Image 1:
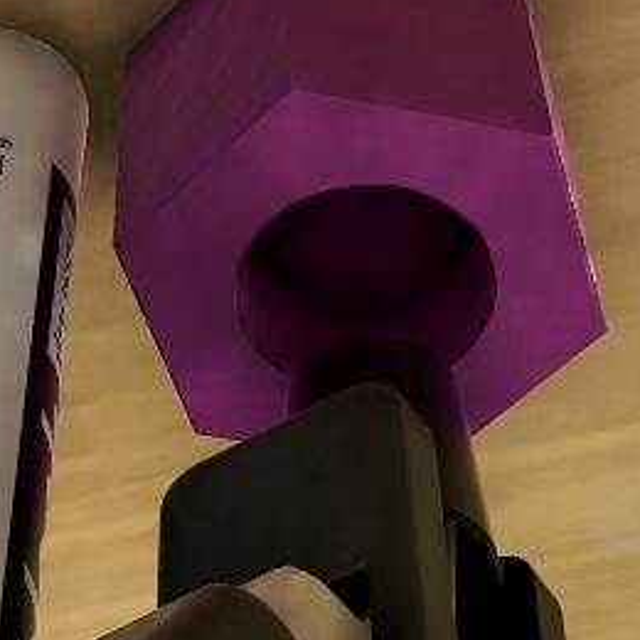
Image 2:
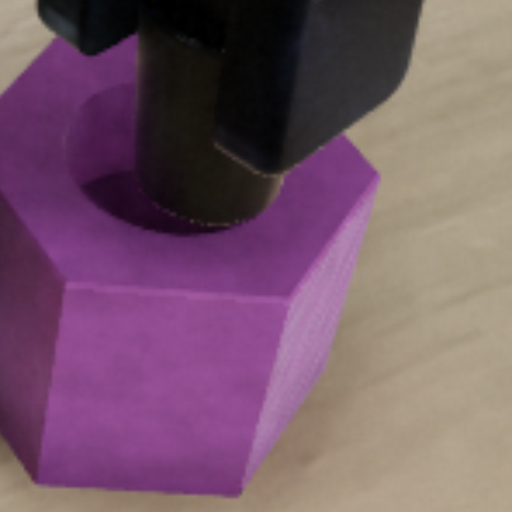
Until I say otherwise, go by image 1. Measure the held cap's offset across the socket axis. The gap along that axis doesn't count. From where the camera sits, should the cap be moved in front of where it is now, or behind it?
in front
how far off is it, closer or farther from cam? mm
farther, 8 mm
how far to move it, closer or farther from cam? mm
closer, 8 mm
